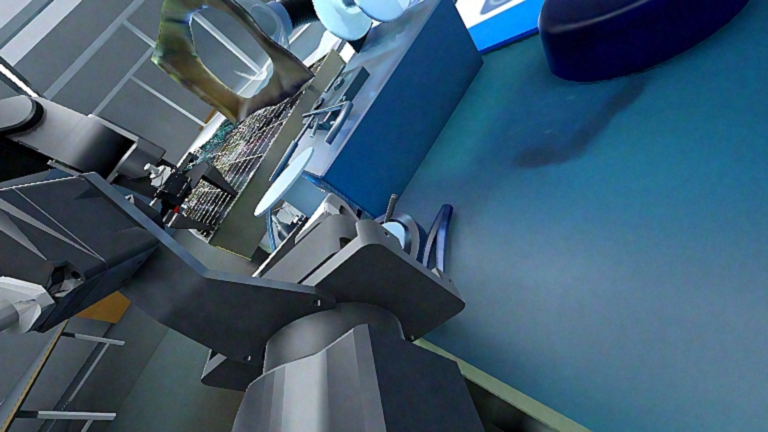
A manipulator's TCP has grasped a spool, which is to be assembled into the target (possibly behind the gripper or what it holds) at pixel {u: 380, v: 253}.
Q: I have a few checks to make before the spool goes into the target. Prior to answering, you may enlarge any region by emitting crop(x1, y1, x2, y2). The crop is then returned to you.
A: crop(260, 130, 500, 370)
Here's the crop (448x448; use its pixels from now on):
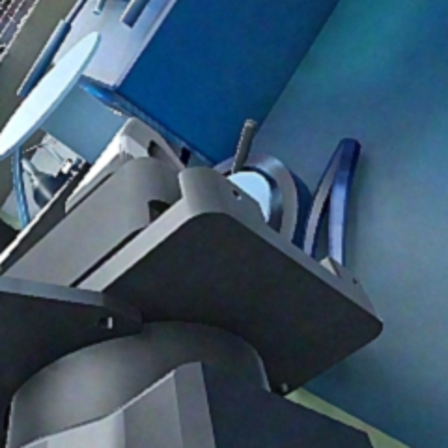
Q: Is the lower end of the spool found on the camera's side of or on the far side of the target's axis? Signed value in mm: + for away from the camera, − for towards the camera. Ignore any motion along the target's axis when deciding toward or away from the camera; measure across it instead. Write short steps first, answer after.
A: Leading end at [220, 227], target at [224, 230]
Gap along the axis ≈ 7.6 mm
Pushed straight in, it lands at [231, 234]
Its miss has a component of 9.0 px towards the camera
Scale that way ≈ 1.53 px/mm
Offset = 9.0 / 1.53 = 5.9 mm
Answer: -5.9
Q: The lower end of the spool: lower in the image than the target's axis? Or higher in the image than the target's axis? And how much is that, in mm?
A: Lower, 0.1 mm
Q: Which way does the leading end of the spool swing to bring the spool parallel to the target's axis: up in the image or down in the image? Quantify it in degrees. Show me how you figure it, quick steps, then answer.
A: Leading end at [220, 227]
50 mm back along its center line: [129, 158]
If it were straight, that would be at [130, 172]
The difference has a component of 12.2 px up in the image
At about 2.74 px/mm, that's 12.2 / 2.74 = 4.5 mm
Its back end leans asin(4.5 / 50) = 5° that way, so its leading end points down in the image
Answer: Up, 5 degrees
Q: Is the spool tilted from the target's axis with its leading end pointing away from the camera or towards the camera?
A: Towards
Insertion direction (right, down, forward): [0.63, 0.48, 0.61]
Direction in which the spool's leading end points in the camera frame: [0.67, 0.58, 0.46]
